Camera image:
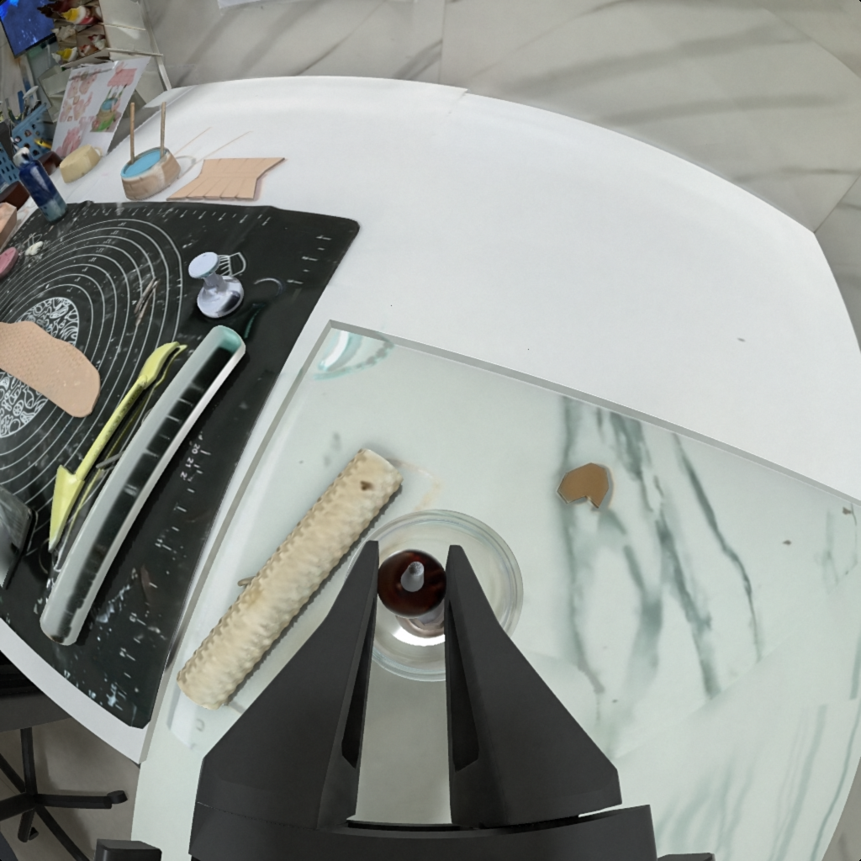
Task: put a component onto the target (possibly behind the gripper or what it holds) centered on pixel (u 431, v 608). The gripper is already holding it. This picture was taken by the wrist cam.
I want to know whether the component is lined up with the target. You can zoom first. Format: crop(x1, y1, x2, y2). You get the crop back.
crop(340, 510, 490, 660)
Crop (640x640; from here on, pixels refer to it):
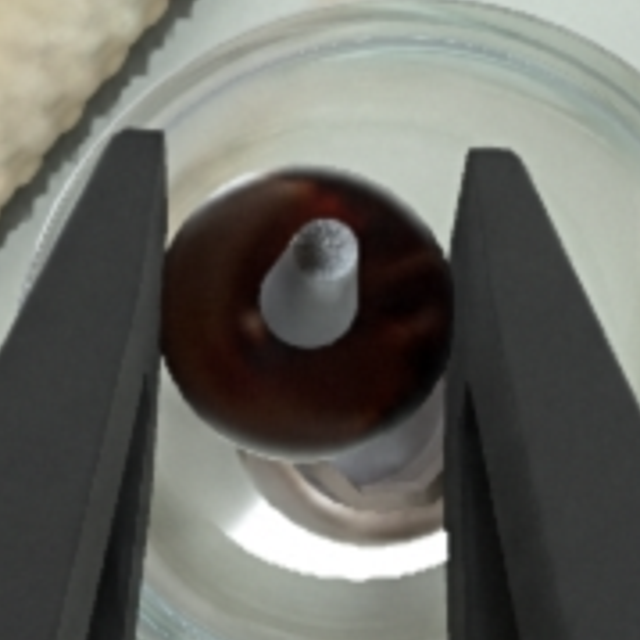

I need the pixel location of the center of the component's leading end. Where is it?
[298, 329]

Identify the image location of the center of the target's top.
[388, 420]

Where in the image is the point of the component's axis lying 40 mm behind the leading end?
[322, 255]

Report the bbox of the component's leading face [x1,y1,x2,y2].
[163, 198, 434, 461]

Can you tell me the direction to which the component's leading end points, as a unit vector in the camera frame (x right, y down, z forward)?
[-0.08, 0.46, 0.89]

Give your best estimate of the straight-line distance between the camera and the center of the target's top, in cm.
14.8 cm

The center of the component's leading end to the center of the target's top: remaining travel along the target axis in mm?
Unclear when looking along the axis: about 0 to 14 mm. A side view would settle it.

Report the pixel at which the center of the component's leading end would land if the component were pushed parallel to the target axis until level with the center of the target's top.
[297, 331]

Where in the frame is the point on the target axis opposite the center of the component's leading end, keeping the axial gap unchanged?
[397, 425]

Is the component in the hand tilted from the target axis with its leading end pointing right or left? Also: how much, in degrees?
left, 1°

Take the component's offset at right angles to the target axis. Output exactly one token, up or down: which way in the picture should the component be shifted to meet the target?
down

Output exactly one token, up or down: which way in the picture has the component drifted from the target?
up

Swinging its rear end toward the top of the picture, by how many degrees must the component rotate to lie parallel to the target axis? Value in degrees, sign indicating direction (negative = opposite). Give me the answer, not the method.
-5

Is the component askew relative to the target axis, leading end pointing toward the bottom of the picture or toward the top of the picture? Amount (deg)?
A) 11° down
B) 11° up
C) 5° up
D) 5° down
D

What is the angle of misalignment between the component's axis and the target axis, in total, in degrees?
5°

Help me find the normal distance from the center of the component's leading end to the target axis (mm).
10.4 mm
